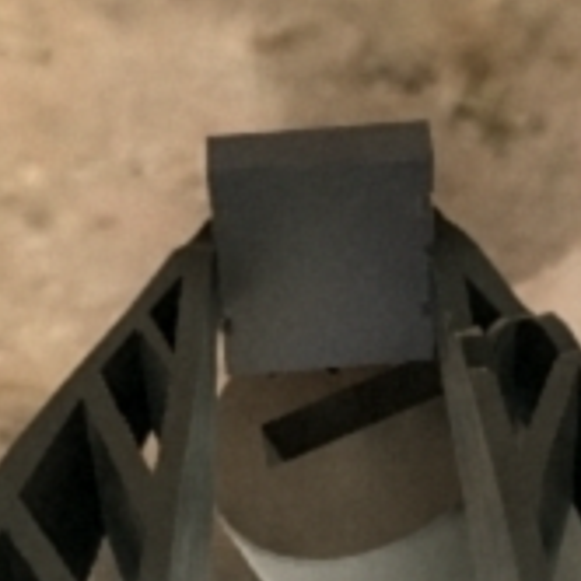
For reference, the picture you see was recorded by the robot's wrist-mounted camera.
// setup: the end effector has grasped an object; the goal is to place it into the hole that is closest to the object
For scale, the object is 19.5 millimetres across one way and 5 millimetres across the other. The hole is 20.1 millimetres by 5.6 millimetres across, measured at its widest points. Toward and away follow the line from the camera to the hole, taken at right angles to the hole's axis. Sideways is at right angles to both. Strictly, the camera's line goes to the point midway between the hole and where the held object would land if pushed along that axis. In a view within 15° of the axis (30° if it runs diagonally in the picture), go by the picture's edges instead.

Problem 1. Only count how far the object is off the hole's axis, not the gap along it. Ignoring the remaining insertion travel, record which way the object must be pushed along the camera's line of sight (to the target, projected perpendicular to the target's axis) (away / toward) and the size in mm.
Toward, 2.9 mm

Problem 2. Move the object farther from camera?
No

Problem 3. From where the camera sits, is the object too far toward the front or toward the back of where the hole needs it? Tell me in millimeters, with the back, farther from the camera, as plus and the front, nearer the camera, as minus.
+2.9 mm

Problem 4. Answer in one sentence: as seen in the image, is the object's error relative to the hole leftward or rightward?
Its error is leftward.

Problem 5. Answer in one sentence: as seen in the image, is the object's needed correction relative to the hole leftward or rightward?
Its needed correction is rightward.

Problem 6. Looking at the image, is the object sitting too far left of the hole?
Yes

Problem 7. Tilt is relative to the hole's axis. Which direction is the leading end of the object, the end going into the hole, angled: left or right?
left

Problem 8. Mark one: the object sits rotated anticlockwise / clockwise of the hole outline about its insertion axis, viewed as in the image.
clockwise

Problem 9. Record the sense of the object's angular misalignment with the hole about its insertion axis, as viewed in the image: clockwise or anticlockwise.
clockwise
